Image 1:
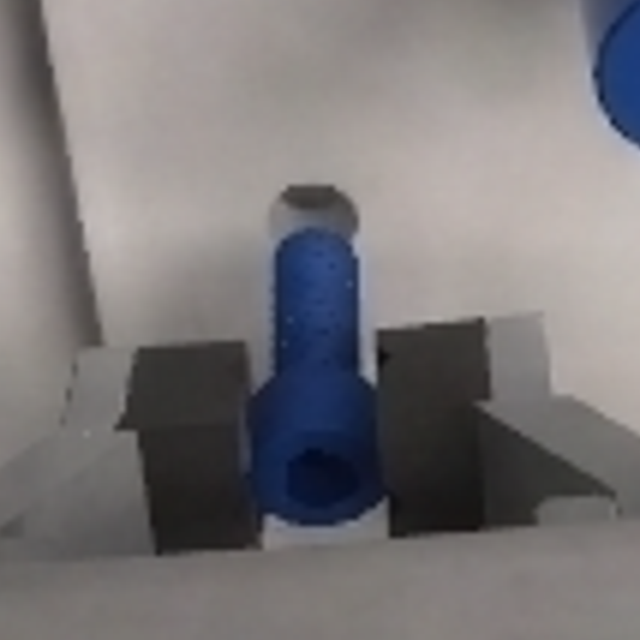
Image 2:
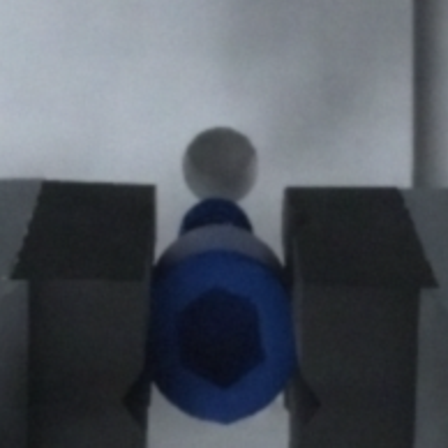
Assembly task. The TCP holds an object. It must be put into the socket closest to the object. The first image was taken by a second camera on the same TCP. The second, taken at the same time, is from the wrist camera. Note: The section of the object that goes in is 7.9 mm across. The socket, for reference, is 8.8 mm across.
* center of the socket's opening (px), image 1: [312, 222]
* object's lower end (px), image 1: [315, 259]
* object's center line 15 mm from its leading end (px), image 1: [317, 373]
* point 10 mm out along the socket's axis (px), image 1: [313, 282]
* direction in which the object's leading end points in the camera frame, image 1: [0.00, -0.57, 0.82]
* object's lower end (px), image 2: [215, 236]
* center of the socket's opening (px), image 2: [221, 166]
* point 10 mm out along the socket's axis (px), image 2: [221, 197]
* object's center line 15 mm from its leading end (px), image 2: [217, 282]
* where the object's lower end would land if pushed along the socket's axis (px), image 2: [215, 196]
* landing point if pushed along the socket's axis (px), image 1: [314, 192]
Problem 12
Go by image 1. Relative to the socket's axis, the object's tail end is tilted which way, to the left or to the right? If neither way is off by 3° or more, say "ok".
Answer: ok
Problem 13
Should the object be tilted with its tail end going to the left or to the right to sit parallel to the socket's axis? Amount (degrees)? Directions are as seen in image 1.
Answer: 0°
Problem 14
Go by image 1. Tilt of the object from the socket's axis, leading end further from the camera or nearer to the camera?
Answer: nearer
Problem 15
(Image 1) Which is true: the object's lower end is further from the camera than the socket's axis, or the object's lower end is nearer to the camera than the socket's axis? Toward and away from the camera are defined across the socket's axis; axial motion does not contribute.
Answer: nearer
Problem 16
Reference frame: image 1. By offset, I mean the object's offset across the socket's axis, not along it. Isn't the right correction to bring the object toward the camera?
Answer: No
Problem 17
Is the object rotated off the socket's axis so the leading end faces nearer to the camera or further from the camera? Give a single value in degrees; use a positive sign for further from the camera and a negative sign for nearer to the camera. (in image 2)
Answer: 7
